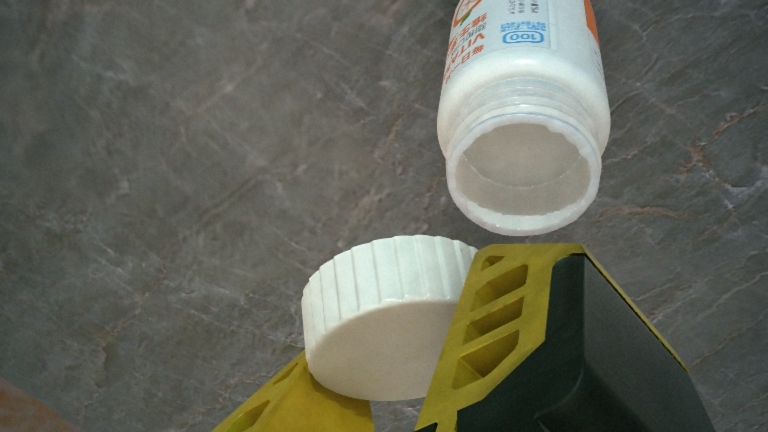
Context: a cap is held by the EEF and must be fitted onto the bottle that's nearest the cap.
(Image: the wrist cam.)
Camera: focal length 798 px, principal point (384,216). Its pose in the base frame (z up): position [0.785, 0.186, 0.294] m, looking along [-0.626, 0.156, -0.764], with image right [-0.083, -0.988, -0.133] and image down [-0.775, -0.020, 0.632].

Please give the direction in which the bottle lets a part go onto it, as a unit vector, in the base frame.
[0.00, 0.00, -1.00]
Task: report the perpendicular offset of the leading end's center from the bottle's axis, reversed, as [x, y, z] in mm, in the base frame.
[6.2, -25.6, 0.0]
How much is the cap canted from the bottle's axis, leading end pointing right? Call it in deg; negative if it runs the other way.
-15
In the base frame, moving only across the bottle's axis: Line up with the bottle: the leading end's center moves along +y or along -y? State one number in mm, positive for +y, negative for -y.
-26
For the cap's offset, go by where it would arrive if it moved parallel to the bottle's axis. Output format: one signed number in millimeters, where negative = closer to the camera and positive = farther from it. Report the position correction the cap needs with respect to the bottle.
-8
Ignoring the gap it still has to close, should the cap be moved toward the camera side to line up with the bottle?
Yes
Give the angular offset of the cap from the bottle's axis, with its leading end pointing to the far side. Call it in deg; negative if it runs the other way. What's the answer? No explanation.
-12
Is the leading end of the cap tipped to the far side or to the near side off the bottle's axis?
Near side
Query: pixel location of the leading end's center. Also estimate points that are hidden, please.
(399,294)
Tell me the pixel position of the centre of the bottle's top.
(521,179)
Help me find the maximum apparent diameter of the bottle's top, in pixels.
154 px
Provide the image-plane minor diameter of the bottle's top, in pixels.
122 px
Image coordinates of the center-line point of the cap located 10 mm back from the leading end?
(406,335)
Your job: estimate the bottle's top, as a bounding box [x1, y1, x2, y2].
[446, 114, 600, 237]
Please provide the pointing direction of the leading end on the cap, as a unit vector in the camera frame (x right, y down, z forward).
[-0.12, -0.77, 0.62]
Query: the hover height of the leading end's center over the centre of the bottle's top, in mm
33 mm
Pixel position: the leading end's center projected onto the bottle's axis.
(521,277)
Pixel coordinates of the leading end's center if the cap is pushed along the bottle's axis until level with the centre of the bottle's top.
(415,198)
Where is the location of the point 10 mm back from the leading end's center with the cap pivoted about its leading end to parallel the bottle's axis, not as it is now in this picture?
(393,329)
